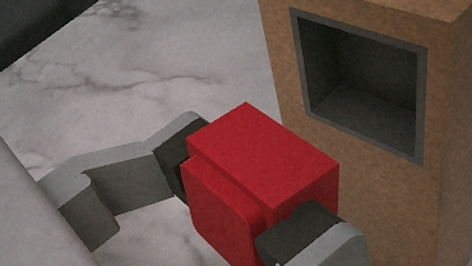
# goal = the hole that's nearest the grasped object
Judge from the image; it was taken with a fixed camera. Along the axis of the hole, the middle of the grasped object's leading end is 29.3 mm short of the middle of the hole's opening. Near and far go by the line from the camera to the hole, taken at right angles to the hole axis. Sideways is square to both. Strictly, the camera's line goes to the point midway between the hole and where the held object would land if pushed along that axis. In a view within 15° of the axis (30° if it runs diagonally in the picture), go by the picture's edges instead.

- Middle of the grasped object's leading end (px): (291, 176)
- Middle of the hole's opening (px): (356, 87)
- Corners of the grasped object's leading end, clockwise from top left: (245, 100), (340, 162), (337, 251), (255, 186)
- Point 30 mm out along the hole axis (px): (279, 158)
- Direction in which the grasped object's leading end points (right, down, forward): [0.82, -0.51, 0.26]
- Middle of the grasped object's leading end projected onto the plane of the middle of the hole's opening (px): (364, 107)
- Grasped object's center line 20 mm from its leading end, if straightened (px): (237, 228)

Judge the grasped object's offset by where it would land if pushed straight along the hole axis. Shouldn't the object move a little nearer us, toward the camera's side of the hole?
Yes

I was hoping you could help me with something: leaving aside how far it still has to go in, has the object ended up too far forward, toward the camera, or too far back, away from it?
back

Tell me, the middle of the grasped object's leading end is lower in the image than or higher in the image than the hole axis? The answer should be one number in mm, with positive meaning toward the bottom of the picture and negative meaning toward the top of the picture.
5.2

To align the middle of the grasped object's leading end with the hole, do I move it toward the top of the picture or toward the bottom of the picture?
Up

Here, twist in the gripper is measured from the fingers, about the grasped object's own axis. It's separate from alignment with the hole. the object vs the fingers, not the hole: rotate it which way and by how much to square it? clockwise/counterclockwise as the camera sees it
counterclockwise, 2°

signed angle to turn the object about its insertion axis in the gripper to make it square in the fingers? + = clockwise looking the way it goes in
-2°
